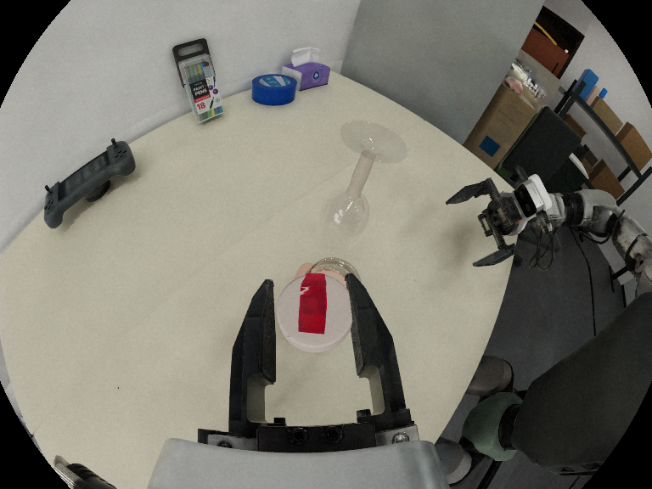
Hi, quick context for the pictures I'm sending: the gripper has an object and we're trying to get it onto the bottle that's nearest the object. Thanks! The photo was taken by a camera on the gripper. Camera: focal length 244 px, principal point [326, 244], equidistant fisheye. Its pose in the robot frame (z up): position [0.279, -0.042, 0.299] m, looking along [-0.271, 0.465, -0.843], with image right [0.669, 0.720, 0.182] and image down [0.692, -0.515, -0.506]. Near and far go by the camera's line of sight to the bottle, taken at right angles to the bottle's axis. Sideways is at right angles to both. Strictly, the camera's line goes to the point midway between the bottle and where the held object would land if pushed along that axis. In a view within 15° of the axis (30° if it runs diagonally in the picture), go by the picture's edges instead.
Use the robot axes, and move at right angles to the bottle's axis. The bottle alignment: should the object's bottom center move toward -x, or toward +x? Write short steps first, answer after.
Move to the right ≈ -0.4 mm, along [0.95, 0.32, 0.00]
Move away from the viewer ≈ 28.0 mm, along [-0.32, 0.95, 0.00]
x: -0.4 × 0.95 + 28.0 × -0.32 = -9.3 mm
=> -x
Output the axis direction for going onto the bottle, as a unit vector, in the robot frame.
[0.00, 0.00, -1.00]
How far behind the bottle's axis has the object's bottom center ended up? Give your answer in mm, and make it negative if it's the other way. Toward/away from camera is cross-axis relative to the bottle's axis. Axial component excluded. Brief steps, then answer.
Bottom at [315, 315], bottle at [334, 282]
Gap along the axis ≈ 10.4 mm
Pushed straight on, it lands at [313, 320]
Its miss has a component of 43.8 px toward the viewer
Scale that way ≈ 1.56 px/mm
Offset = 43.8 / 1.56 = 28.1 mm
=> -28.1
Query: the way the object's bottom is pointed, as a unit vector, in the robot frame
[0.11, 0.13, -0.99]
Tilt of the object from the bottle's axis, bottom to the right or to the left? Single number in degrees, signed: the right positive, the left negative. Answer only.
8
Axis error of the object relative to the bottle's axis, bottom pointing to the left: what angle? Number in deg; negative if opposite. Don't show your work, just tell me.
-8
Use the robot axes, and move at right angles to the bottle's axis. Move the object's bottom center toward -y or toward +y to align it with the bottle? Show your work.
Move to the right ≈ -0.4 mm, along [0.95, 0.32, 0.00]
Move away from the viewer ≈ 28.0 mm, along [-0.32, 0.95, 0.00]
y: -0.4 × 0.32 + 28.0 × 0.95 = 26.5 mm
=> +y
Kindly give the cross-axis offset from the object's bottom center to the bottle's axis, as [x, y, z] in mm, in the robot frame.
[-9.2, 26.5, 0.0]
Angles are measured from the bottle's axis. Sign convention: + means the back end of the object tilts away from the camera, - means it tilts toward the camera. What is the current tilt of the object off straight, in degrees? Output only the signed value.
-5
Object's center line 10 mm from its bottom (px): [315, 310]
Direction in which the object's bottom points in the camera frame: [-0.01, 0.51, 0.86]
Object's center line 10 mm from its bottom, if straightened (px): [318, 310]
